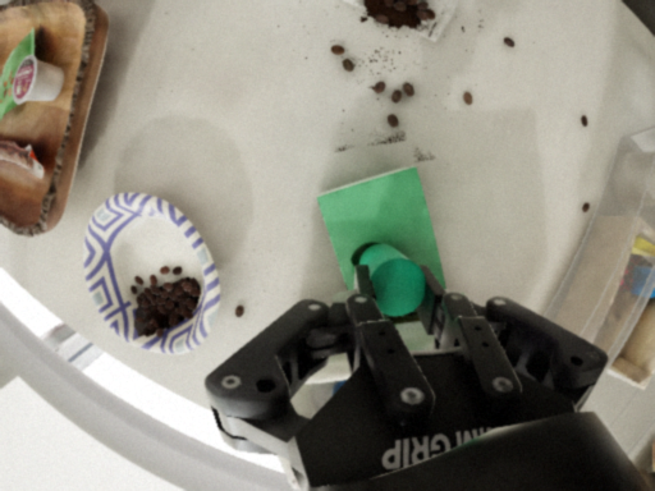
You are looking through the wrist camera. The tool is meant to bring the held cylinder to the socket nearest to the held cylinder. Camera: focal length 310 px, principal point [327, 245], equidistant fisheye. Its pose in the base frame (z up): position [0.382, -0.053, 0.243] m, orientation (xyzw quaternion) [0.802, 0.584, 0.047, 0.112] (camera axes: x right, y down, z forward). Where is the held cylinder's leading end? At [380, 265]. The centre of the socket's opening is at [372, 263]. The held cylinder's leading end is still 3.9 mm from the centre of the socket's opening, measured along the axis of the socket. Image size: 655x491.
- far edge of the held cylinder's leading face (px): [387, 284]
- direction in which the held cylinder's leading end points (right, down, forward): [0.03, -0.12, 0.99]
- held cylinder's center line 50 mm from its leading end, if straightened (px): [390, 294]
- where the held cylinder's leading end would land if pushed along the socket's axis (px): [379, 263]
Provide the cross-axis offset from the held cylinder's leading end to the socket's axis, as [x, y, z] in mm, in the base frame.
[-1.4, -4.9, 0.0]
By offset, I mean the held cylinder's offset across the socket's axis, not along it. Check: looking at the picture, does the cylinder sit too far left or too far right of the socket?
Too far right
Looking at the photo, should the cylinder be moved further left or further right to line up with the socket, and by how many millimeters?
Further left, 5 mm
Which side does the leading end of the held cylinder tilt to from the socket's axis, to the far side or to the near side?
far side
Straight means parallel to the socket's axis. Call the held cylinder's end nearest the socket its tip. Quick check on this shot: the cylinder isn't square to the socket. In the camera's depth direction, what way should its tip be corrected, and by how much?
Toward the camera, 5.8°
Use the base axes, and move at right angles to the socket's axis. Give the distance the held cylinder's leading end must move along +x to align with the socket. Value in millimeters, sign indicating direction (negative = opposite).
-1
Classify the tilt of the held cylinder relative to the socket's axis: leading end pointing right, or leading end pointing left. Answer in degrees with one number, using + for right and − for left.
-3.8
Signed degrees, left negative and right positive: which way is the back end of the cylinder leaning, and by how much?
+3.8°
